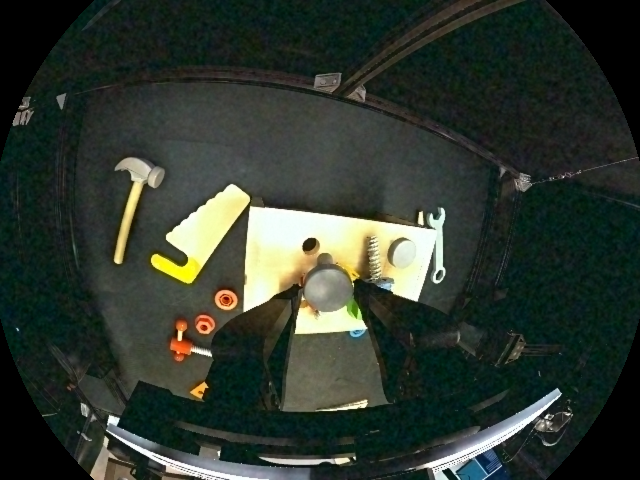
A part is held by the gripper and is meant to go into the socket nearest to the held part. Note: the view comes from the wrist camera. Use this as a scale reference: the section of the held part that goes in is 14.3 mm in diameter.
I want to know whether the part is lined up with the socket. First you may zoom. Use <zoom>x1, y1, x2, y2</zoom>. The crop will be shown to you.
<zoom>270, 210, 370, 310</zoom>
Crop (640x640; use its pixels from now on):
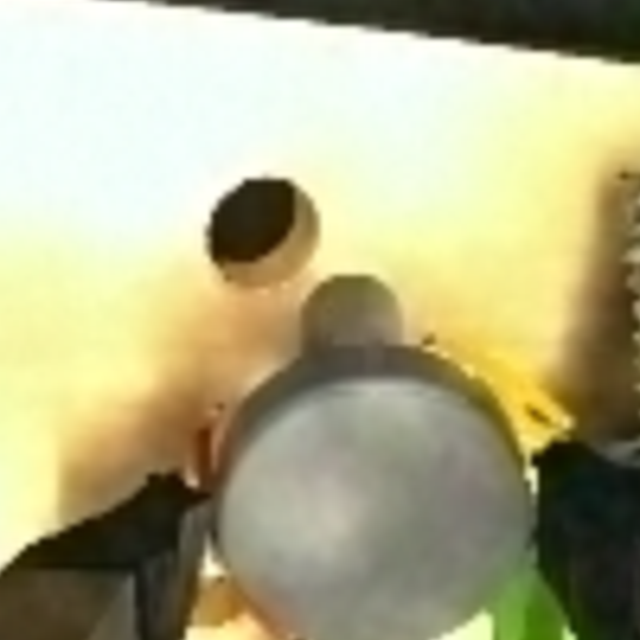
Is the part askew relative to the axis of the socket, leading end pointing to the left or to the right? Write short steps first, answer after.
Leading end at [351, 321]
50 mm back along its center line: [371, 505]
If it were straight, that would be at [502, 484]
The difference has a component of 125.3 px to the left
At about 9.14 px/mm, that's 125.3 / 9.14 = 13.7 mm
Its rear end leans asin(13.7 / 50) = 16° that way, so its leading end points to the right
Answer: right
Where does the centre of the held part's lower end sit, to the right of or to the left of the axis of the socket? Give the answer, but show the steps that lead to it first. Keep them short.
Leading end at [351, 321], socket at [264, 233]
Gap along the axis ≈ 11.3 mm
Pushed straight in, it lands at [326, 293]
Its miss has a component of 62.4 px to the right
Scale that way ≈ 6.94 px/mm
Offset = 62.4 / 6.94 = 9.0 mm
Answer: right
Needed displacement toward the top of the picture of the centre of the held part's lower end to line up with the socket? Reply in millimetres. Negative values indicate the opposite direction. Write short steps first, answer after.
Leading end at [351, 321], socket at [264, 233]
Gap along the axis ≈ 11.3 mm
Pushed straight in, it lands at [326, 293]
Its miss has a component of 66.5 px toward the bottom of the picture
Scale that way ≈ 6.81 px/mm
Offset = 66.5 / 6.81 = 9.8 mm
Answer: 9.8
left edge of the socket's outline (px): [206, 238]
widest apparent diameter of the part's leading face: 105 px
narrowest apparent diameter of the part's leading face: 96 px
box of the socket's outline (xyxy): [206, 176, 320, 288]
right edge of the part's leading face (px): [404, 320]
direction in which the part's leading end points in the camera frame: [-0.02, -0.30, 0.96]
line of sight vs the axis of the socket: 23°
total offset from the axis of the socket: 13.3 mm
